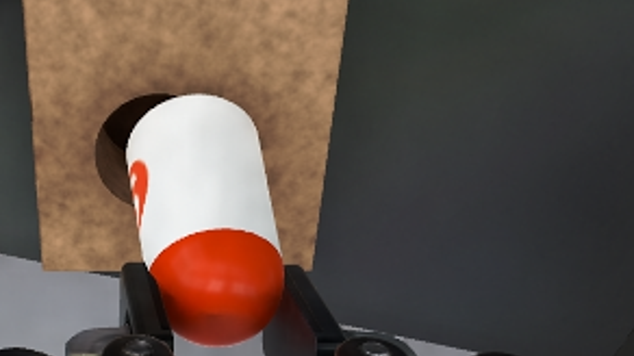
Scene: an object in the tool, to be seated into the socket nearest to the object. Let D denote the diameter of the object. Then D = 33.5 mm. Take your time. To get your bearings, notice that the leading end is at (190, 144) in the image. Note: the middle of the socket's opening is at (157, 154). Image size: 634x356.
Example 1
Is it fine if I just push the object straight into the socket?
No. Swing the object's back end 15° to the near side, pivoting on its leading end. Shift the object 9.0 mm left and 5.5 mm to the far side. Then slide it straight in.
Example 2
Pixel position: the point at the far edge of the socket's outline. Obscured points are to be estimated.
(165, 209)
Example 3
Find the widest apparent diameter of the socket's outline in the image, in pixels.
127 px
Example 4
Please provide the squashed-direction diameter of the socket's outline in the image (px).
116 px
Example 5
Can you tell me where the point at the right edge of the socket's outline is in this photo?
(220, 145)
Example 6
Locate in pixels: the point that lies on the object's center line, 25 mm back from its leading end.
(202, 210)
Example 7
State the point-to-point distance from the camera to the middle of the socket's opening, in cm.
21.1 cm
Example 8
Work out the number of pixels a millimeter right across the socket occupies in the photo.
3.7
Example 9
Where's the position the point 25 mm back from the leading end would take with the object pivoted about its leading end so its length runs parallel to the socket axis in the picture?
(198, 186)
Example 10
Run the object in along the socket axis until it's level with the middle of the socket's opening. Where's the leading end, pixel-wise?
(188, 131)
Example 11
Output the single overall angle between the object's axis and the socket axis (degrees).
15°
